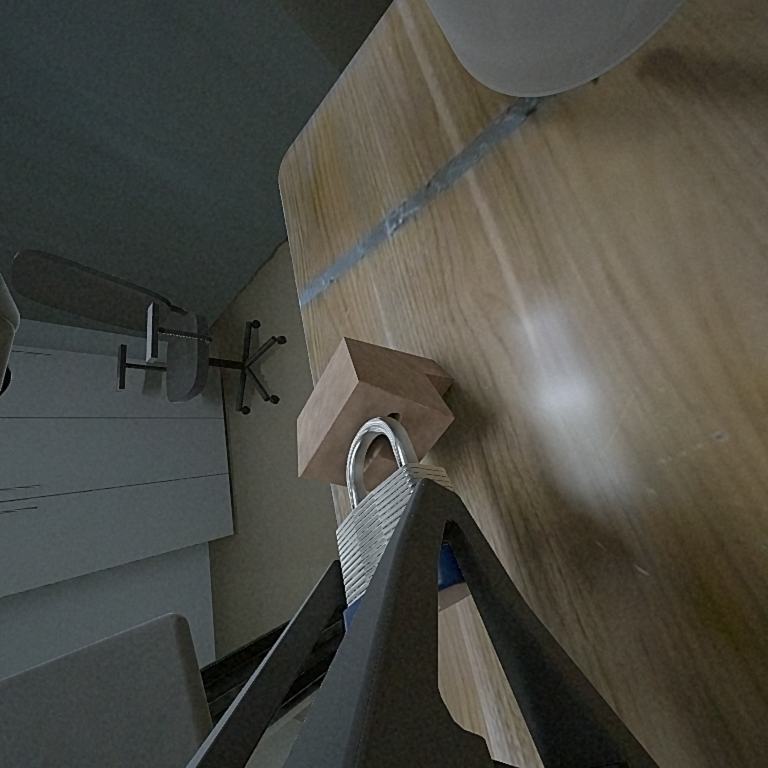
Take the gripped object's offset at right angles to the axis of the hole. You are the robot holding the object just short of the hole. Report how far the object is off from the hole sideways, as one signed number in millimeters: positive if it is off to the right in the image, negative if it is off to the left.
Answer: -1.9 mm
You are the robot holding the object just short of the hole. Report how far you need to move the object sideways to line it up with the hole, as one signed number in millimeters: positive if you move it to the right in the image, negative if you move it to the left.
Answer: +1.9 mm
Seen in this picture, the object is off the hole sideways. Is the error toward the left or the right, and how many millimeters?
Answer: Toward the left, 1.9 mm
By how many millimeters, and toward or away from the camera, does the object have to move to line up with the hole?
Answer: 15.5 mm away from the camera.
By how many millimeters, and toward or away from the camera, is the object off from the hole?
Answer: 15.5 mm toward the camera.
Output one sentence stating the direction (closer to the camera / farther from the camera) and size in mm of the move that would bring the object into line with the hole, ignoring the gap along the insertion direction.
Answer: Move it 15.5 mm farther from the camera.
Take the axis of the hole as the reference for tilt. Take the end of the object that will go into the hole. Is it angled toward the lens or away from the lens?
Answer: Toward the lens
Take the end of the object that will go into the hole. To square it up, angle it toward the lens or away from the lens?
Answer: Away from the lens
